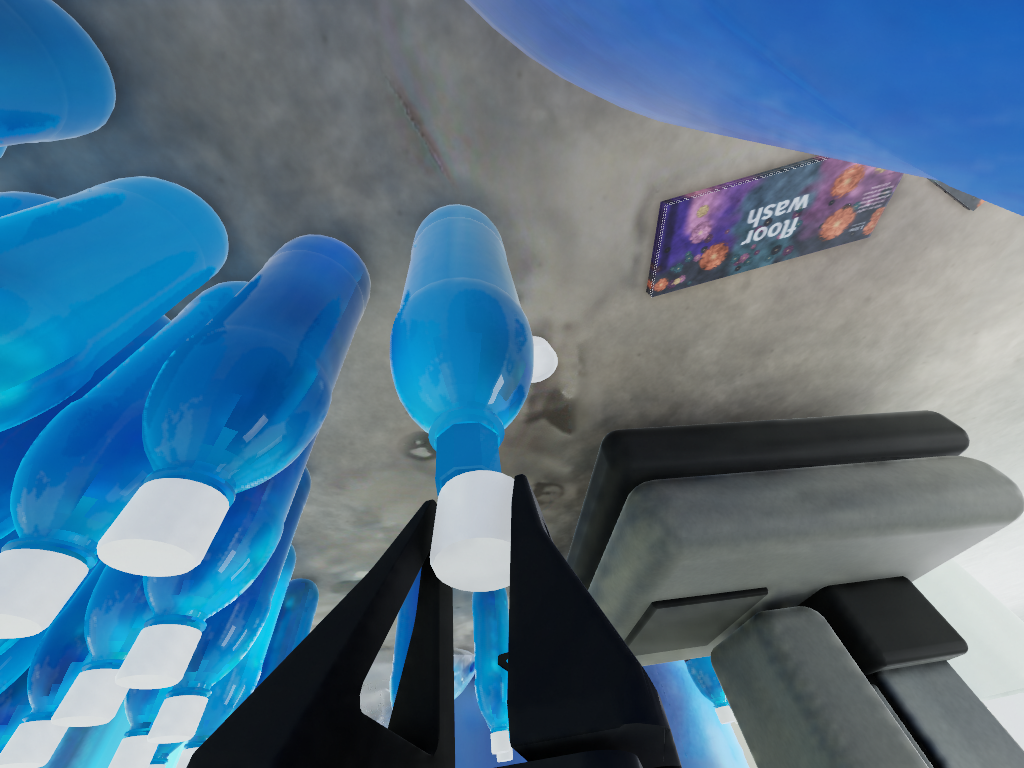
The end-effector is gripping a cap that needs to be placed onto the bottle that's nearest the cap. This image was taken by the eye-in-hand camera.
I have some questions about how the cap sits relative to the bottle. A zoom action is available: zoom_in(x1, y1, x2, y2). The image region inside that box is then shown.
zoom_in(380, 420, 580, 620)
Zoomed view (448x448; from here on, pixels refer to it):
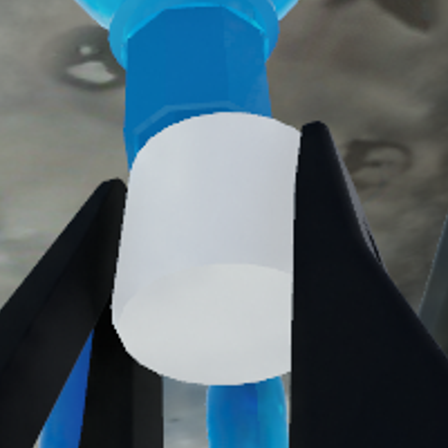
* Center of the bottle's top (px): (200,148)
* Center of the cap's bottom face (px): (229,181)
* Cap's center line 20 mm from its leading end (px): (227,300)
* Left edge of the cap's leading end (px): (130,185)
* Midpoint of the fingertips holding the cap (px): (225,175)
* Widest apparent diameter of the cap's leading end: 196 px
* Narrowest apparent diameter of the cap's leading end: 130 px
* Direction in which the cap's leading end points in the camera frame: [-0.05, -0.54, 0.84]
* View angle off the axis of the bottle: 55.0 deg
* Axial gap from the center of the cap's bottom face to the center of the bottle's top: 6.9 mm
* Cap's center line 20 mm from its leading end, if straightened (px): (238,308)
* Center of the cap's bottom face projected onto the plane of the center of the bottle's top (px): (226,145)
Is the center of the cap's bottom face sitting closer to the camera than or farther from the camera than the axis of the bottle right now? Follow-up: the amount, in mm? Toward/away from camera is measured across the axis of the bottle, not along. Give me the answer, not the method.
Closer, 0.4 mm
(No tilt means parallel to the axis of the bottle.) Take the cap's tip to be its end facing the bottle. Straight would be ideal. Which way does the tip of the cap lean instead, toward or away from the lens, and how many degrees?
Away from the lens, 6.7°
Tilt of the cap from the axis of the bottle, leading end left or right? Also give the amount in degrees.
Right, 4.2 deg
